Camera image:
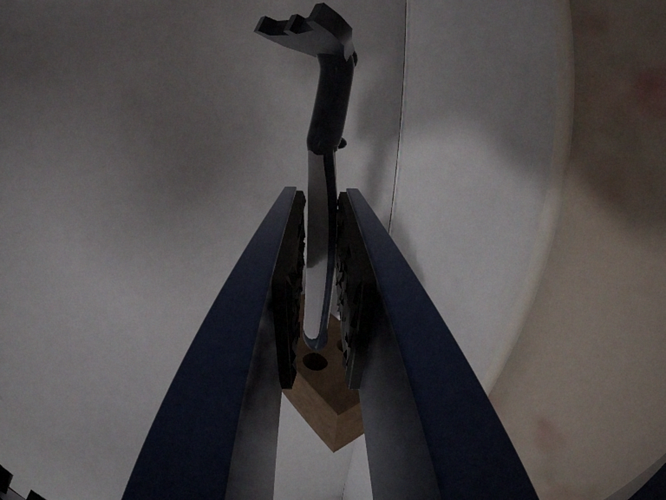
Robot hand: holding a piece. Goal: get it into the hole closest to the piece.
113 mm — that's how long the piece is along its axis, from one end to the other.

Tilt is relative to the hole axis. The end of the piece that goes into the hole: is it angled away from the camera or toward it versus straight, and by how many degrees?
Away from the camera, 15°
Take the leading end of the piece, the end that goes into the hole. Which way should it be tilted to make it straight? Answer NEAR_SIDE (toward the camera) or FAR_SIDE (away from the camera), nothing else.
NEAR_SIDE
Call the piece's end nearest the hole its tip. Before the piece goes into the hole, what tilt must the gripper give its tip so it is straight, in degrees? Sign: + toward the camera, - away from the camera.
+15°
